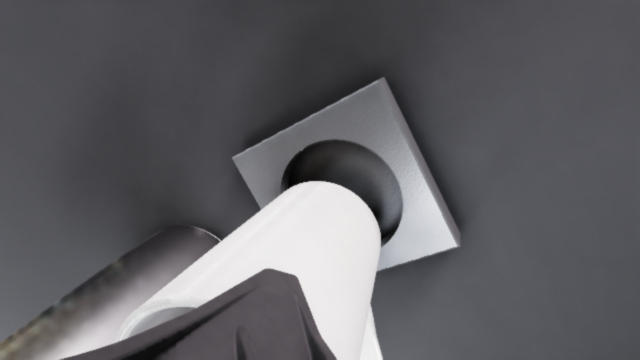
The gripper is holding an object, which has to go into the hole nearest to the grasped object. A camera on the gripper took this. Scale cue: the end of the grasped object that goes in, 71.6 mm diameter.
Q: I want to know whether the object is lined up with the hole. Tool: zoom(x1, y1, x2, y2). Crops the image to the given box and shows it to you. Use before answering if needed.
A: zoom(160, 30, 490, 360)
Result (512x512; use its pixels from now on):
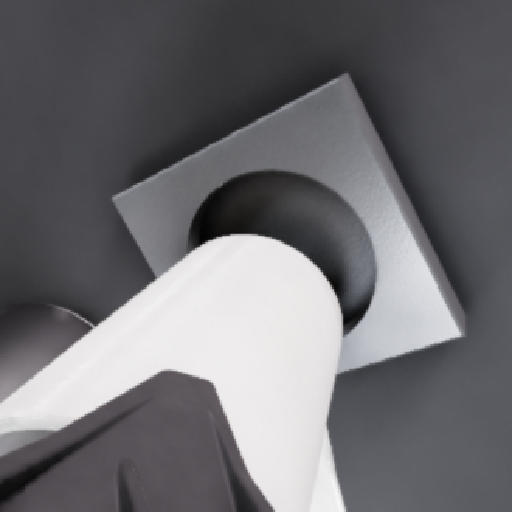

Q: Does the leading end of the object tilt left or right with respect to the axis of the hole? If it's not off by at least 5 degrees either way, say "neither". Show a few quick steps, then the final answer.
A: Leading end at [254, 316]
30 mm back along its center line: [230, 355]
If it were straight, that would be at [228, 354]
The difference has a component of 1.9 px right
At about 2.74 px/mm, that's 1.9 / 2.74 = 0.7 mm
Its tail end leans asin(0.7 / 30) = 1° that way, so its leading end points left
Answer: neither

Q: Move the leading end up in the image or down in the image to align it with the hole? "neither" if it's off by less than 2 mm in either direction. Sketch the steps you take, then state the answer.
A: Leading end at [254, 316], hole at [277, 265]
Gap along the axis ≈ 6.0 mm
Pushed straight in, it lands at [258, 309]
Its miss has a component of 46.3 px down in the image
Scale that way ≈ 2.31 px/mm
Offset = 46.3 / 2.31 = 20.0 mm
Answer: Up

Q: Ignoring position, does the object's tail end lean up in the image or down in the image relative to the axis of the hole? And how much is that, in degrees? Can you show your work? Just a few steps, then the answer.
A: Leading end at [254, 316]
30 mm back along its center line: [230, 355]
If it were straight, that would be at [228, 354]
The difference has a component of 0.9 px down in the image
At about 2.5 px/mm, that's 0.9 / 2.5 = 0.4 mm
Its tail end leans asin(0.4 / 30) = 1° that way, so its leading end points up in the image
Answer: Down, 1 degree

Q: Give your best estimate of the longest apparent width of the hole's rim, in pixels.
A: 197 px

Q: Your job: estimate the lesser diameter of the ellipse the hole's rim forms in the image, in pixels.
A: 174 px
